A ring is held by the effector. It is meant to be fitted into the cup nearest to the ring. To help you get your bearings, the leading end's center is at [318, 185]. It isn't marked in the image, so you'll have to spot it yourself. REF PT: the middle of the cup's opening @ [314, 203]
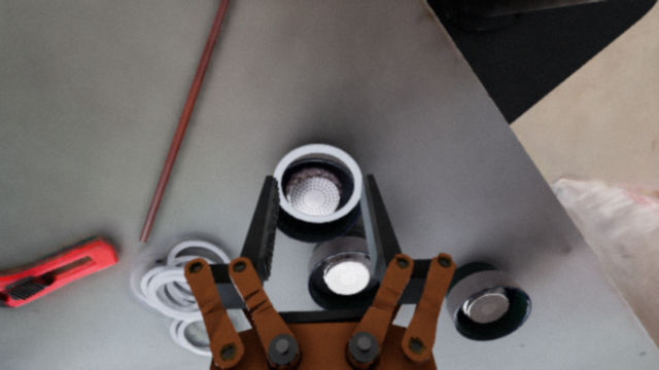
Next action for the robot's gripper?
Tilt the ring's back end 5° closer to the camera, pivoting on its leading end. Move the ring 0.0025 m left and 0.0167 m farther from the camera. Then push it straight in.
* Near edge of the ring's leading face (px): [317, 143]
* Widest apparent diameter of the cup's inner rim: 93 px
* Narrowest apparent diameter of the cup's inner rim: 81 px
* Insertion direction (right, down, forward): [-0.04, -0.43, 0.90]
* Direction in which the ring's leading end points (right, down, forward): [-0.02, -0.50, 0.87]
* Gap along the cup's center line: 0.0049 m
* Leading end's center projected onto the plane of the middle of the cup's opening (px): [317, 182]
